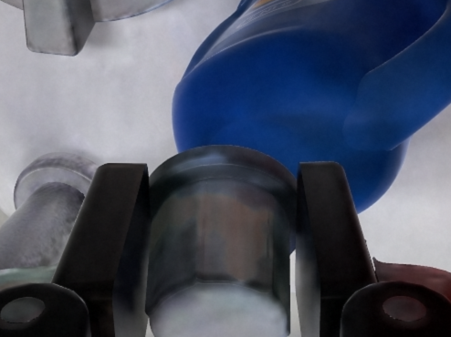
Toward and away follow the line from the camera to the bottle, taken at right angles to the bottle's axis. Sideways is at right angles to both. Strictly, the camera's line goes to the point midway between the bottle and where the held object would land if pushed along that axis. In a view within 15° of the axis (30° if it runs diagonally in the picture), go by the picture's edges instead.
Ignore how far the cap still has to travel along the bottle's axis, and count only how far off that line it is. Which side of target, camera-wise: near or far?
Near.
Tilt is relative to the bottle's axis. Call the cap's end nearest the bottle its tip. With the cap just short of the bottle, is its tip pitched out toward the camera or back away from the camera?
Out toward the camera
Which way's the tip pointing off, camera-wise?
Toward the camera.
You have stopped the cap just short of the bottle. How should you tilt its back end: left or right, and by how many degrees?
Left, 20°
